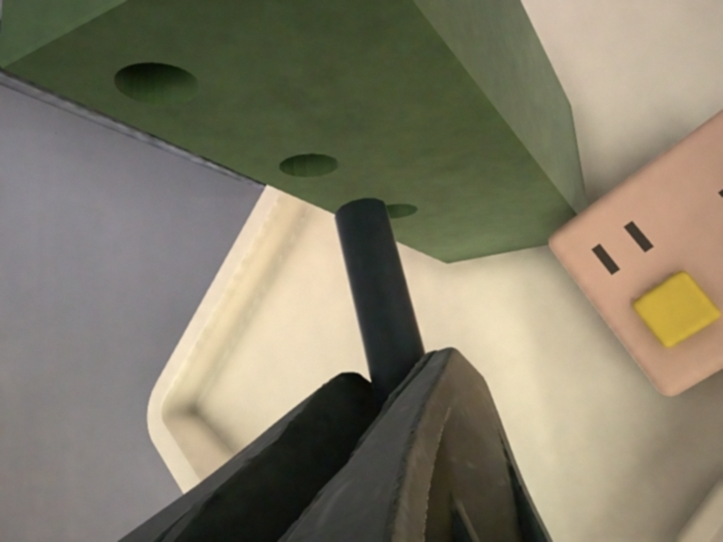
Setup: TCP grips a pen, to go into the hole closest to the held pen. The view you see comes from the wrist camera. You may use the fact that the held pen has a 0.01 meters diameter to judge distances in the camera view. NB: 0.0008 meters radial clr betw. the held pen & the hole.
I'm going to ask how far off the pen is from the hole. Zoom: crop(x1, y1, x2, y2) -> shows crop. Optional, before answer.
crop(200, 50, 570, 420)
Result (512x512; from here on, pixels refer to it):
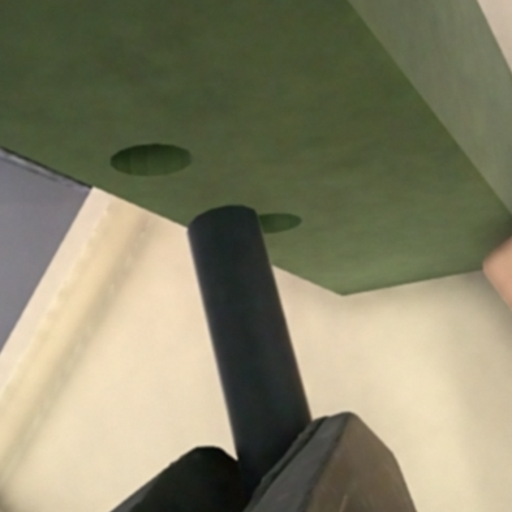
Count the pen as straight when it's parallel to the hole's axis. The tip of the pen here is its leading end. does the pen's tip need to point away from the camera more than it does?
no
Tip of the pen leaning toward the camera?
No
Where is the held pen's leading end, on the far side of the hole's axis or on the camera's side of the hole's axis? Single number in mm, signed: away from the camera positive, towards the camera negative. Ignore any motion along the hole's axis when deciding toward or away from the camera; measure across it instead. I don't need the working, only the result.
-1.7
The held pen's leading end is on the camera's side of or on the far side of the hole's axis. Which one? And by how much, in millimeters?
camera's side, 1.7 mm
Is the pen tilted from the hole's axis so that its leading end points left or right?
left
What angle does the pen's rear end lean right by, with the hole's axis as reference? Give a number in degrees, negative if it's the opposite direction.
8
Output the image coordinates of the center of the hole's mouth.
(151, 160)
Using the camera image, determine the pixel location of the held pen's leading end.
(222, 225)
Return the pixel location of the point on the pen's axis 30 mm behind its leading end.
(275, 438)
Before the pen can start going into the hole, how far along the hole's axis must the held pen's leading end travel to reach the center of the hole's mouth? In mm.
10.5 mm
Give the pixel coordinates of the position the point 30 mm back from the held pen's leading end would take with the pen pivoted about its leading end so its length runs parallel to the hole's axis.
(241, 450)
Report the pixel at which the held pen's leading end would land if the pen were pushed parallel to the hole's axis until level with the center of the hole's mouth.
(216, 151)
